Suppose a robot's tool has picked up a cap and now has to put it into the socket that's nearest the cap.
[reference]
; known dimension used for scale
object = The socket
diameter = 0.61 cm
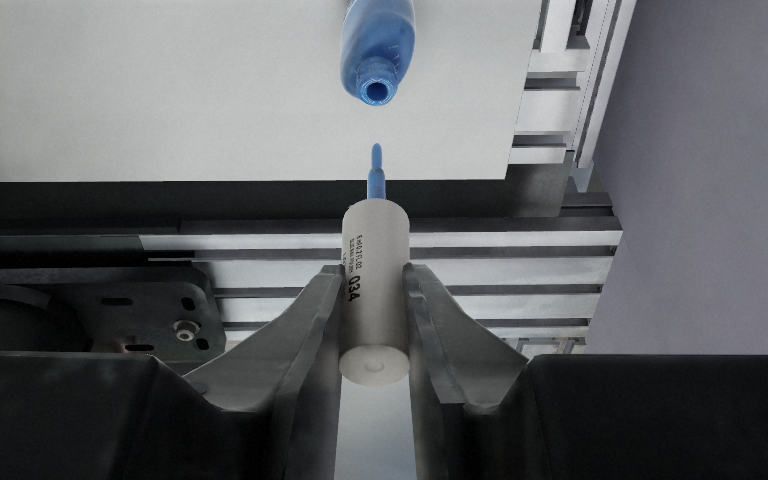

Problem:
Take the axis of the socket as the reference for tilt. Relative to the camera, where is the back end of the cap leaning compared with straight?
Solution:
Toward the camera
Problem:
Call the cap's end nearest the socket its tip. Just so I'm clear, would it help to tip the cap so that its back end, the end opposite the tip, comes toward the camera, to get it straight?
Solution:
No
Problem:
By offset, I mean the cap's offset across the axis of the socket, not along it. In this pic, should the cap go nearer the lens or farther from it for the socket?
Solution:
Nearer
